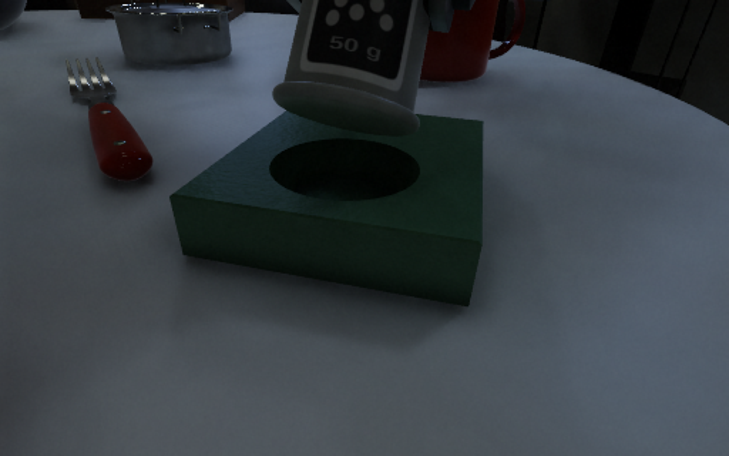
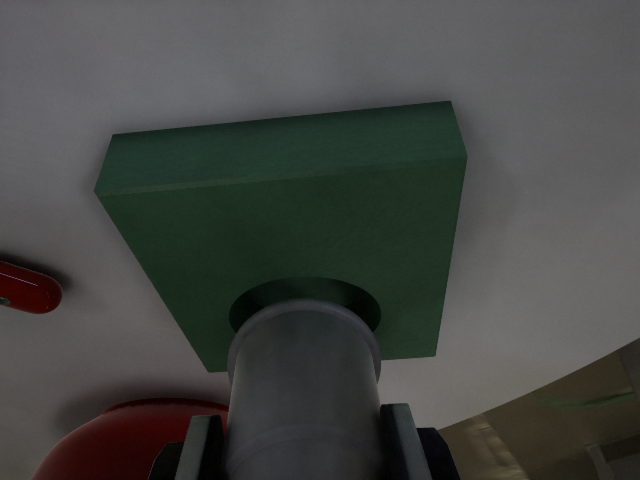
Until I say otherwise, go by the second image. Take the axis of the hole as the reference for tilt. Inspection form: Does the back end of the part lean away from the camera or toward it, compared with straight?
The back end leans 30° toward the camera.
